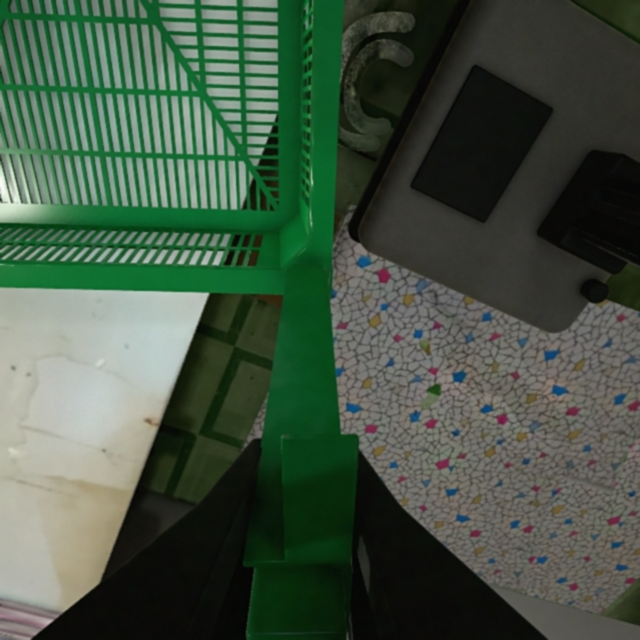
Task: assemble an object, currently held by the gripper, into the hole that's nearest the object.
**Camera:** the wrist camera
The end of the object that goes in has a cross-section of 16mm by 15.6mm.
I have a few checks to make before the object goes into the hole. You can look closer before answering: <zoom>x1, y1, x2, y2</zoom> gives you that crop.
<zoom>260, 240, 370, 350</zoom>
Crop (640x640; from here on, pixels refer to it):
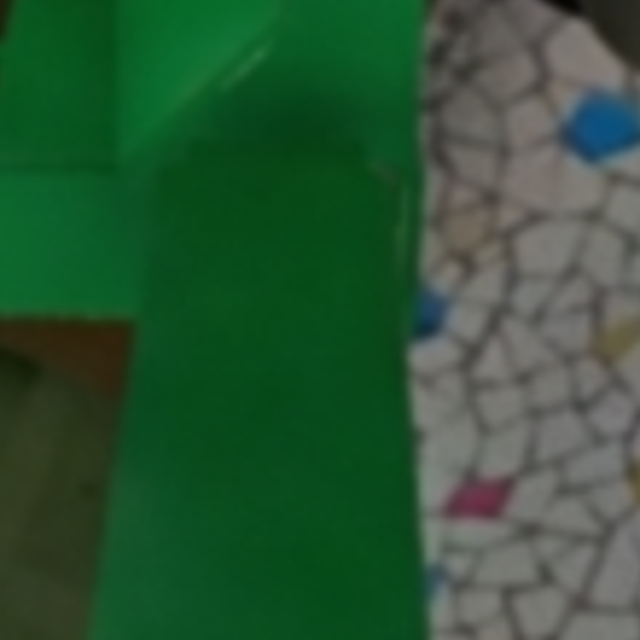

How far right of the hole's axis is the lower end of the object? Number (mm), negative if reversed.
-3

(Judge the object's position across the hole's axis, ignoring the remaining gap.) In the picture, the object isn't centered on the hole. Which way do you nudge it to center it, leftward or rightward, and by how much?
Rightward, 3 mm

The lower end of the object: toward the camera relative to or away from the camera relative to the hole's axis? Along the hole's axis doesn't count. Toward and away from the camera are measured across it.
Toward

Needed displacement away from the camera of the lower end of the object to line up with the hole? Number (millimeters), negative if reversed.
5

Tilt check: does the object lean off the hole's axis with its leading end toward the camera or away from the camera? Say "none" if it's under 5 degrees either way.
none

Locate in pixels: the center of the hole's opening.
(315, 250)

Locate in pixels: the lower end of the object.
(279, 224)

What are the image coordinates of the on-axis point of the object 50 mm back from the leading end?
(271, 483)

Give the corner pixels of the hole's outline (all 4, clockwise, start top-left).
(225, 161), (409, 167), (402, 336), (223, 332)

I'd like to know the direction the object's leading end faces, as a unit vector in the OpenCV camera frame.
[-0.01, -0.44, 0.90]

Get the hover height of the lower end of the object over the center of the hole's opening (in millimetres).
6 mm

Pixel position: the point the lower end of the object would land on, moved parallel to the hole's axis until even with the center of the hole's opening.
(280, 201)

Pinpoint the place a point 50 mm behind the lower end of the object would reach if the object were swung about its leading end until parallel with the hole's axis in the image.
(269, 471)
